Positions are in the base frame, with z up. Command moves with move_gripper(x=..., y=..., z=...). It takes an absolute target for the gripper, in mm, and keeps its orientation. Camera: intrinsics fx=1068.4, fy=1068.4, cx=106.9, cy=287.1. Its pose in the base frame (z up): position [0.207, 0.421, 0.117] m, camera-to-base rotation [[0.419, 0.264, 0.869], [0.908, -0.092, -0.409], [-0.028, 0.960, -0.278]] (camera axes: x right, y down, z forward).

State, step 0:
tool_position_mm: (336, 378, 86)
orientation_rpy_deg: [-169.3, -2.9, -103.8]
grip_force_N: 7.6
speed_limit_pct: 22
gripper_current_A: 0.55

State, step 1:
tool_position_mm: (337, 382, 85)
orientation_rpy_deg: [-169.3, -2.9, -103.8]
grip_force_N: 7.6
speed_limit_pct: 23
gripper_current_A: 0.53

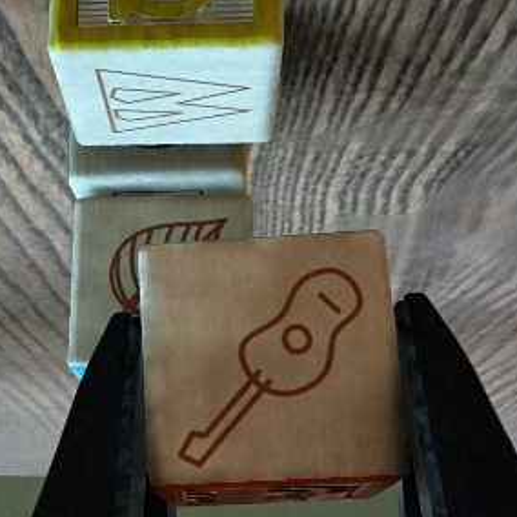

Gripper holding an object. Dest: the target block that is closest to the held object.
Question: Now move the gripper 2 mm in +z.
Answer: move_gripper(x=337, y=382, z=87)
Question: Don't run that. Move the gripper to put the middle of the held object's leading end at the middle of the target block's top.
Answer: move_gripper(x=330, y=372, z=62)
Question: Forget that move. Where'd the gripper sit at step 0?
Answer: (336, 378, 86)
